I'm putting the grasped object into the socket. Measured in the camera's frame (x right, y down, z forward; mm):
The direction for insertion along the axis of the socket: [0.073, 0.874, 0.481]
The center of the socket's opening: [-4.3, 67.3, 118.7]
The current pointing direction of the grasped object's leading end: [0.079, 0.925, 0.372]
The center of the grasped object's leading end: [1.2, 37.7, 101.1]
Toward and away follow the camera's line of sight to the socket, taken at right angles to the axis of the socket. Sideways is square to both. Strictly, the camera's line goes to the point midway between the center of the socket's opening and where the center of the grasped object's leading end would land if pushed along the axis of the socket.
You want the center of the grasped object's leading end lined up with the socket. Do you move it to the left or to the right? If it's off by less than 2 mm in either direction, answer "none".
left
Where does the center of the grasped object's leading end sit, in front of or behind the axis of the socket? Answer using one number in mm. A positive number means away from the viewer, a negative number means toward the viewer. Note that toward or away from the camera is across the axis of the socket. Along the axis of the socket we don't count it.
-2.1
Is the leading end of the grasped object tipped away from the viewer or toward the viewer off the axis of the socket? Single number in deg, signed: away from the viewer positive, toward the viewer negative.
-7
